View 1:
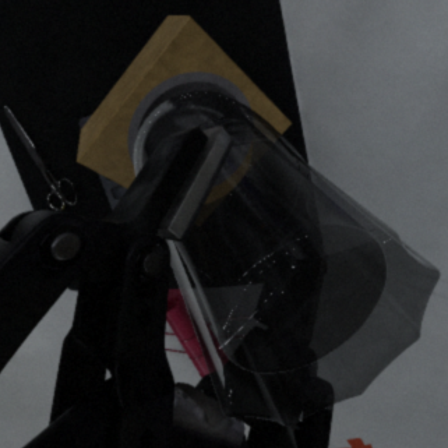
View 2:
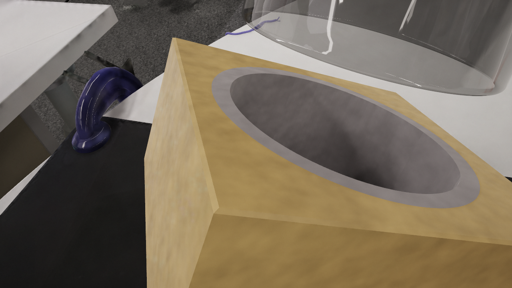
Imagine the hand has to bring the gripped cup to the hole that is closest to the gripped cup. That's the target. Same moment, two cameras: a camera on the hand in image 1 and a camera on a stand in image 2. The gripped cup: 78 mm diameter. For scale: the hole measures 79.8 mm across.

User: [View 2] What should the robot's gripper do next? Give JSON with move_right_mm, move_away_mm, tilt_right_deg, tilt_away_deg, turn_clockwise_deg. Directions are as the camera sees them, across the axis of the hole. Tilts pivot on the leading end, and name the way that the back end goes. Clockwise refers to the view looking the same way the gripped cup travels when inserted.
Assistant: {"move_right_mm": 2.9, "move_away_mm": 5.4, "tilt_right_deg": 5, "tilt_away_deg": 2, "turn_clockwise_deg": 0}
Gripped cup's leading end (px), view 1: (198, 154)
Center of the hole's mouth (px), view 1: (194, 139)
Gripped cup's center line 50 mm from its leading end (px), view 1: (227, 194)
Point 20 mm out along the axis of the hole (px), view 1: (204, 150)
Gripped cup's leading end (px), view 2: (367, 46)
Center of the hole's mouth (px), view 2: (343, 122)
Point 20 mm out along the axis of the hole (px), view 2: (368, 67)
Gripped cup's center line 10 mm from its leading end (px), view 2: (378, 13)
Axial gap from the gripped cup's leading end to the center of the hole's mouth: 26.5 mm
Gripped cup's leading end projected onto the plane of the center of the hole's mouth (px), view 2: (333, 123)
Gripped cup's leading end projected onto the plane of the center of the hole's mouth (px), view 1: (186, 138)
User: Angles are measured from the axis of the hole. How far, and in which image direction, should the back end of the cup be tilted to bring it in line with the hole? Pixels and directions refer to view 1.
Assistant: 3° to the right
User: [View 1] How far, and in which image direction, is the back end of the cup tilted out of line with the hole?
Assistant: 3° to the left
